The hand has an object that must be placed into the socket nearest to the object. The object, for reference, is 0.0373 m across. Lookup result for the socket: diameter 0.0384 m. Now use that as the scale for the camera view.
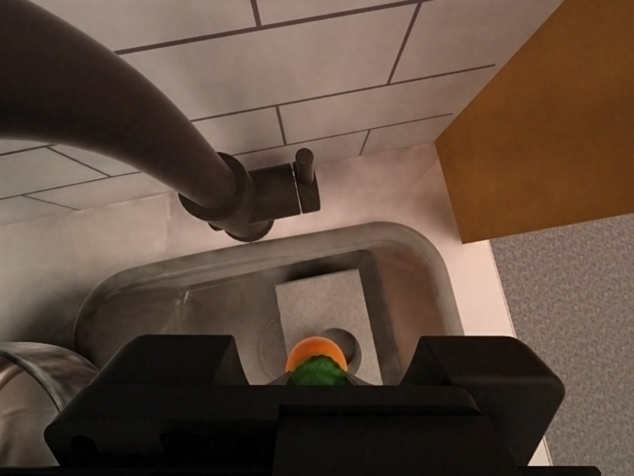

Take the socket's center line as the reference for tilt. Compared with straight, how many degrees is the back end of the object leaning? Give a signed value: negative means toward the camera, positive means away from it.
-3°

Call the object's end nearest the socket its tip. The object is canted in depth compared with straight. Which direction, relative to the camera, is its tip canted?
Away from the camera

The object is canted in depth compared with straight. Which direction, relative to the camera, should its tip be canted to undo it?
Toward the camera

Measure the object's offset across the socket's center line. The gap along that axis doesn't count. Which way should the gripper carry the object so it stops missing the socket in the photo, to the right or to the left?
It should carry it to the right.

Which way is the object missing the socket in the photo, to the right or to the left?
It's missing it to the left.

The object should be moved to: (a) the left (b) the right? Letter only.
b
